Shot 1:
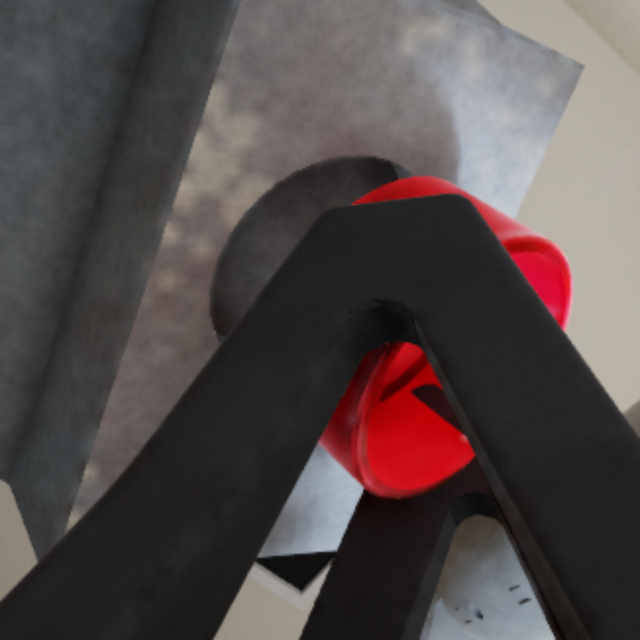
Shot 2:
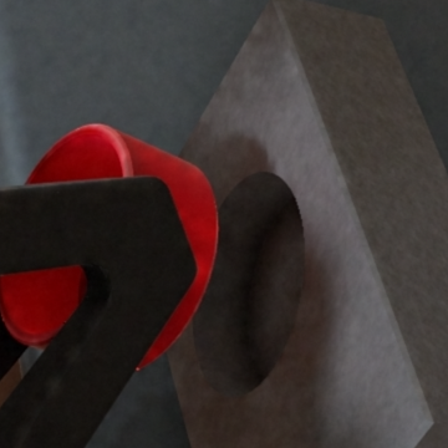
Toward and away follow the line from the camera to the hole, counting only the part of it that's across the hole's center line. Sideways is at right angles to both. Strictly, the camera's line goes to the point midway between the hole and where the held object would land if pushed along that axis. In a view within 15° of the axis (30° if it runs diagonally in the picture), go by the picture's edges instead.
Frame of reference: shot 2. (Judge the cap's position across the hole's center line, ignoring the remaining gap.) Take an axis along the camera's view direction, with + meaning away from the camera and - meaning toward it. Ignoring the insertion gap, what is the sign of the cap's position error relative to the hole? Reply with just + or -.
+

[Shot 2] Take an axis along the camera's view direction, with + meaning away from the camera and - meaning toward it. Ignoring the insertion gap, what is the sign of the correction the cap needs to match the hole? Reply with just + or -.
-

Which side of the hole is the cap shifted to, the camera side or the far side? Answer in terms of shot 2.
The far side, 4.6 mm.

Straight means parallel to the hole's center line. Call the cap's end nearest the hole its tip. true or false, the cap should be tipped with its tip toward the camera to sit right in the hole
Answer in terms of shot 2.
true

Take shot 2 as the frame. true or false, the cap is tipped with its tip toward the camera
false

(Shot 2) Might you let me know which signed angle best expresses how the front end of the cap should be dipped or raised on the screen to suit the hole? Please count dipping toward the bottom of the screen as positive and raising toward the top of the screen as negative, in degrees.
-9°

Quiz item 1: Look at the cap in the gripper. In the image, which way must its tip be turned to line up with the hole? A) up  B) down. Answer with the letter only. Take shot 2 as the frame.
A
